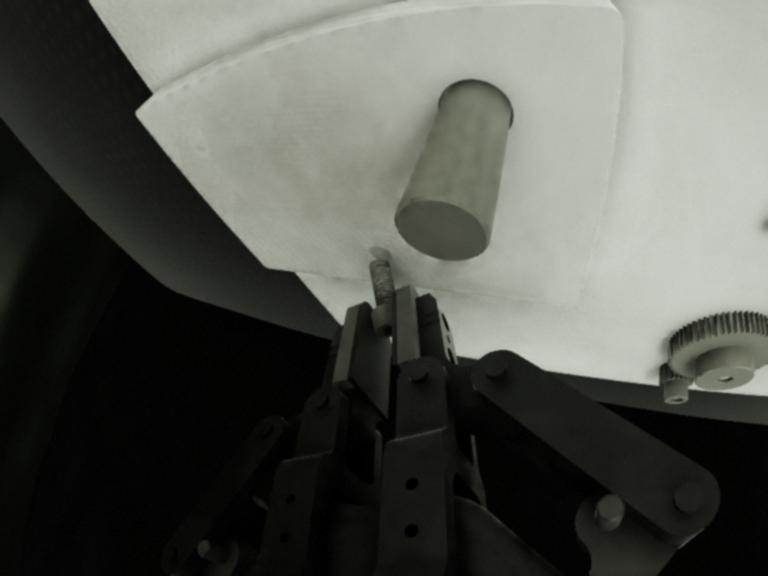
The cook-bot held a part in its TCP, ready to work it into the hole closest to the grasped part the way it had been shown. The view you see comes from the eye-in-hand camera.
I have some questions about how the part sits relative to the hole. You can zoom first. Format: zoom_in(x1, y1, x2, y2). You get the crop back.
zoom_in(310, 210, 440, 340)
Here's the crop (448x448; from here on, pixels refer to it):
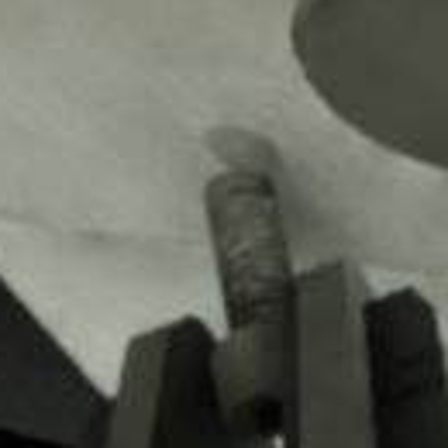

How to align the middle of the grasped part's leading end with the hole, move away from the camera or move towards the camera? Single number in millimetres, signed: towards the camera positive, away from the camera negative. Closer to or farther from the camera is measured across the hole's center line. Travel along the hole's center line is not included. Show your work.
Leading end at x=238, y=188, hole at x=243, y=152
Gap along the axis ≈ 2.6 mm
Pushed straight in, it lands at x=246, y=169
Its miss has a component of 14.8 px away from the camera
Scale that way ≈ 4.56 px/mm
Offset = 14.8 / 4.56 = 3.2 mm
Answer: 3.2

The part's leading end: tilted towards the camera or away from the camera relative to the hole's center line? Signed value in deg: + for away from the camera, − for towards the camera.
10

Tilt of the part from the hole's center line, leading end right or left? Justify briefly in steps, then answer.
Leading end at x=238, y=188
20 mm back along its center line: x=270, y=346
If it were straight, that would be at x=177, y=344
The difference has a component of 86.9 px right
At about 9.63 px/mm, that's 86.9 / 9.63 = 9.0 mm
Its tail end leans asin(9.0 / 20) = 27° that way, so its leading end points left
Answer: left

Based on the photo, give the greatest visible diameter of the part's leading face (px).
71 px

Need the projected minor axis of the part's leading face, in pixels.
40 px

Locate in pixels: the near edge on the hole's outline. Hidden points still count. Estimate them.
x=251, y=132

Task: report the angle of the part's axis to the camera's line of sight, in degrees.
56°

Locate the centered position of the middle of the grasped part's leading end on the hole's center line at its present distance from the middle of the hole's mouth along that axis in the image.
x=235, y=171
